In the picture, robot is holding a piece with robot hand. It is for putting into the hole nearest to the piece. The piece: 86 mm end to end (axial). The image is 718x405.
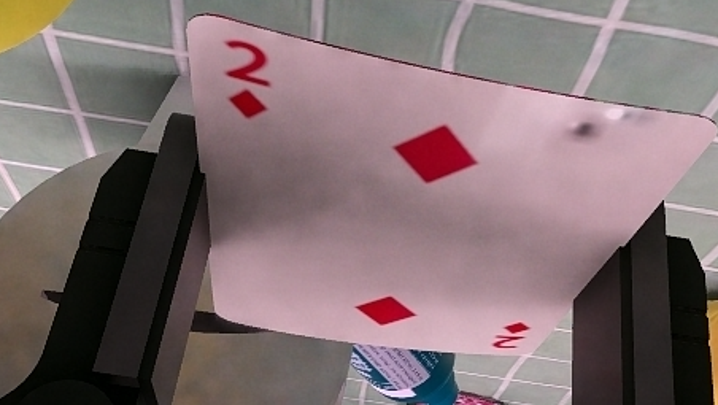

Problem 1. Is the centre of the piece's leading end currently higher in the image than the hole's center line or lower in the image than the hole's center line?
lower
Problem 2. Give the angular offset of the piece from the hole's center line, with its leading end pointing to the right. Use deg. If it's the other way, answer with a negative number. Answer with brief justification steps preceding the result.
Leading end at x=375, y=341
50 mm back along its center line: x=412, y=221
If it were straight, that would be at x=404, y=231
The difference has a component of 7.7 px to the right
At about 7.5 px/mm, that's 7.7 / 7.5 = 1.0 mm
Its tail end leans asin(1.0 / 50) = 1° that way, so its leading end points to the left
So: -1
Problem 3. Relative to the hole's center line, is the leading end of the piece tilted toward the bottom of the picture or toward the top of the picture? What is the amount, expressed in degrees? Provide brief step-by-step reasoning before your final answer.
Leading end at x=375, y=341
50 mm back along its center line: x=412, y=221
If it were straight, that would be at x=404, y=231
The difference has a component of 10.2 px toward the top of the picture
At about 6.96 px/mm, that's 10.2 / 6.96 = 1.5 mm
Its tail end leans asin(1.5 / 50) = 2° that way, so its leading end points toward the bottom of the picture
So: 2 degrees down
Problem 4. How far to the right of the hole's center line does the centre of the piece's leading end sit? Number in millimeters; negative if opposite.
51.3
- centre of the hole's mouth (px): x=157, y=316
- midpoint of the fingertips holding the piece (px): x=410, y=199
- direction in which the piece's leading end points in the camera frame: [-0.15, 0.52, 0.84]
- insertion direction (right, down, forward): [-0.13, 0.49, 0.86]
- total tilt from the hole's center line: 2 degrees
